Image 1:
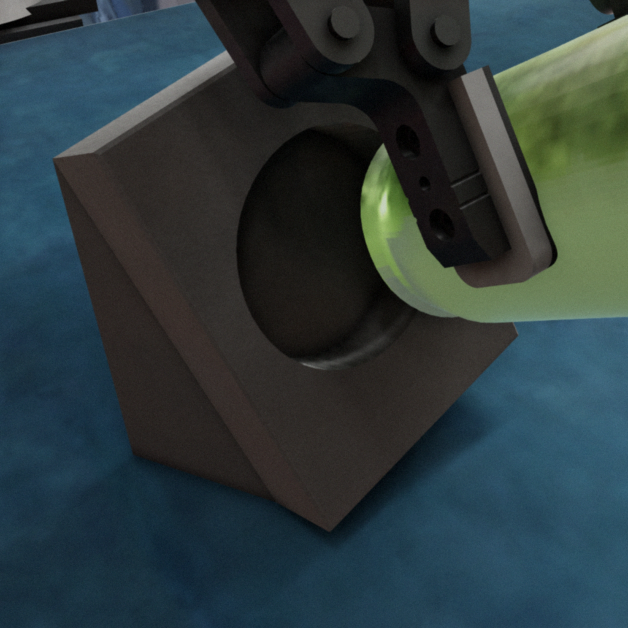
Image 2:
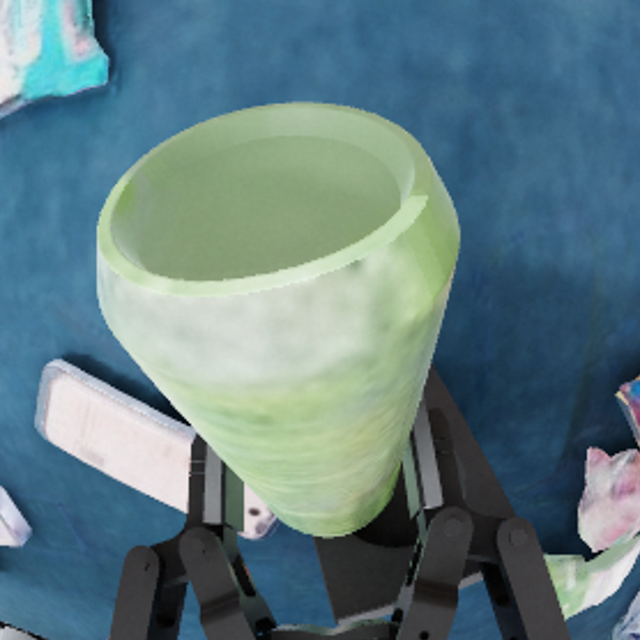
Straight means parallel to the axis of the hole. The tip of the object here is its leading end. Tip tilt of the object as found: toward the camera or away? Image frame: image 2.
As found, the tip is tilted 11° away from the camera.
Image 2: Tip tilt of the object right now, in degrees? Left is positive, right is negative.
+3°
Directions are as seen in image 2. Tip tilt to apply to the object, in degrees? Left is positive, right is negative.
-3°
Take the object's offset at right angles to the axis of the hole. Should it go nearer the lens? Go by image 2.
Yes
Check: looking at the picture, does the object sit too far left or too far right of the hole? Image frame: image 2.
Too far left
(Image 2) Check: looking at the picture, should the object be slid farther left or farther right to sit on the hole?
Farther right
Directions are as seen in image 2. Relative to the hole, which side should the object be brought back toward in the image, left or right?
Right
